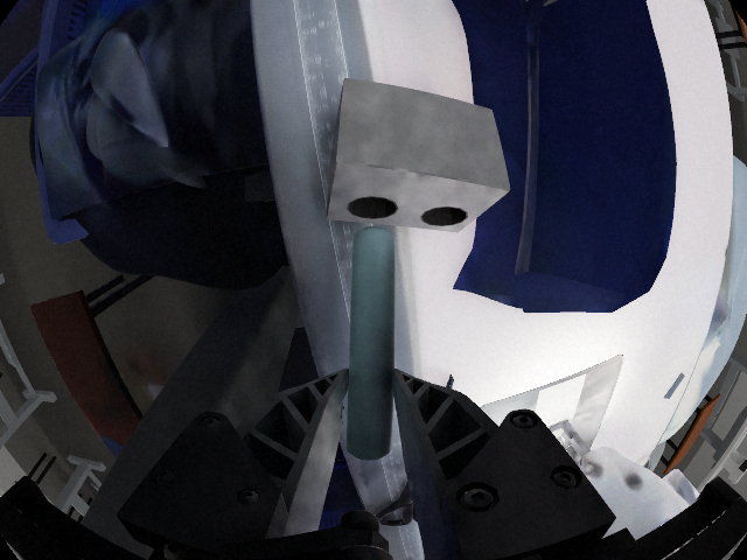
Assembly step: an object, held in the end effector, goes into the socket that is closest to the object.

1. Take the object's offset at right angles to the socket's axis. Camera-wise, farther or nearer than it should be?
Farther
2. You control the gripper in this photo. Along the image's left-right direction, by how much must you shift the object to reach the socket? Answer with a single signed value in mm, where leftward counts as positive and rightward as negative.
+0.7 mm
